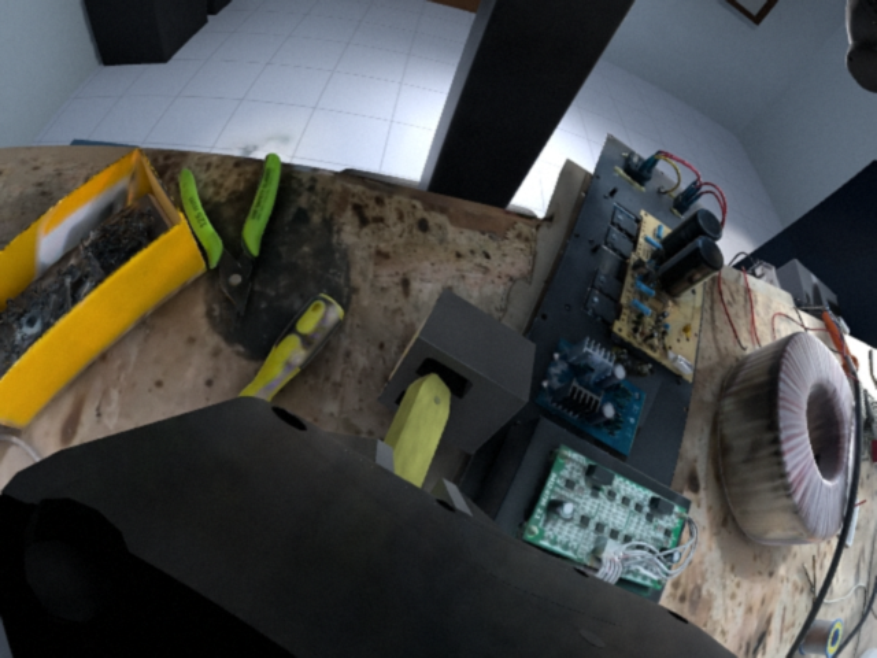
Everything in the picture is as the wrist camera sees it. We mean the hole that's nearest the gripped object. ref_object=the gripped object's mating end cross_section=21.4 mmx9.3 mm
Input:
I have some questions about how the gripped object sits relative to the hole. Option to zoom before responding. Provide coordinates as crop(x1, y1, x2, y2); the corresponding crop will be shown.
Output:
crop(360, 320, 510, 470)
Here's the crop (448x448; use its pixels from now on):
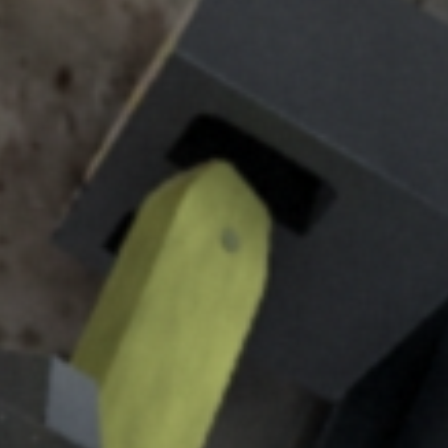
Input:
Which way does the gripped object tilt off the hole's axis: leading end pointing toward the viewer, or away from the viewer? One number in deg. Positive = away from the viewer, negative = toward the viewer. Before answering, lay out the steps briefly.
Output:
If it were straight, the gripped object would be seen about 44° from end-on
It's seen about 46° from end-on
Its back end leans 46 - 44 = 2° away from the viewer, so its leading end points toward the viewer
Answer: -2
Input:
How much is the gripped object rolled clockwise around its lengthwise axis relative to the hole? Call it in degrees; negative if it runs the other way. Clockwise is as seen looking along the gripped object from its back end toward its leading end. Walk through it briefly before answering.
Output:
Across its leading end, its midline runs from (203,159) to (255,218)
Matched to the hole, that would run from (192,167) to (266,210)
So it's rolled about 25° clockwise
Answer: +25
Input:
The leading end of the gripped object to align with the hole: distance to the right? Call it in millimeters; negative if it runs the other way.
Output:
+2.5
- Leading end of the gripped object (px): (229,189)
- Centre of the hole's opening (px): (253,174)
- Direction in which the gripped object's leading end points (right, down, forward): [0.29, -0.57, 0.77]
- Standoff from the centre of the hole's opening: 2.9 mm
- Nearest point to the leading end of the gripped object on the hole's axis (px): (248,185)
